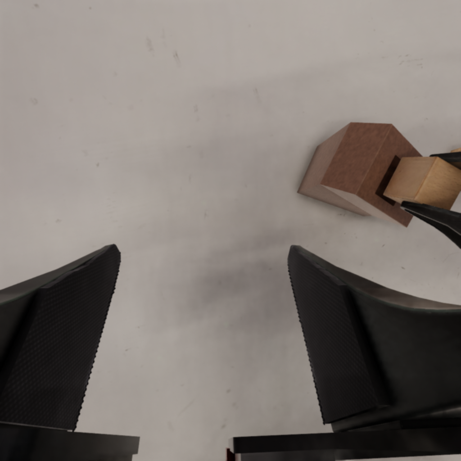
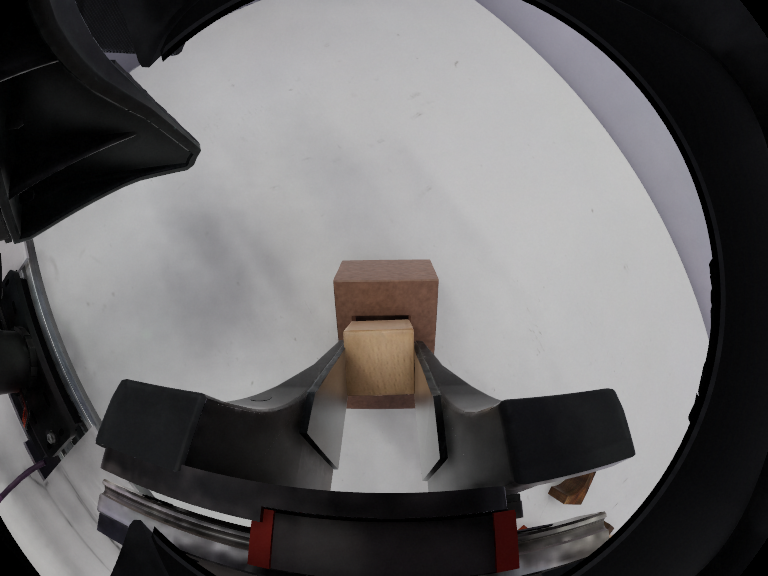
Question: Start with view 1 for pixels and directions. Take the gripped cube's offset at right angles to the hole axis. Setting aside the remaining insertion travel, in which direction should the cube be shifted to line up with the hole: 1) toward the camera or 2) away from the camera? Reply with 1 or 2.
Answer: 2

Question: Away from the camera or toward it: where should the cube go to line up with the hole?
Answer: Away from it

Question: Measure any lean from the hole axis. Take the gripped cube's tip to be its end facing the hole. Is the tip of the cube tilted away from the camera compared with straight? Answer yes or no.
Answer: yes

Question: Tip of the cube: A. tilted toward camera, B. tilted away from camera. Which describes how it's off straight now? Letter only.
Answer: B

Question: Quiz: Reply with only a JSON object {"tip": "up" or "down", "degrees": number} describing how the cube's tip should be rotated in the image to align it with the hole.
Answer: {"tip": "up", "degrees": 5}
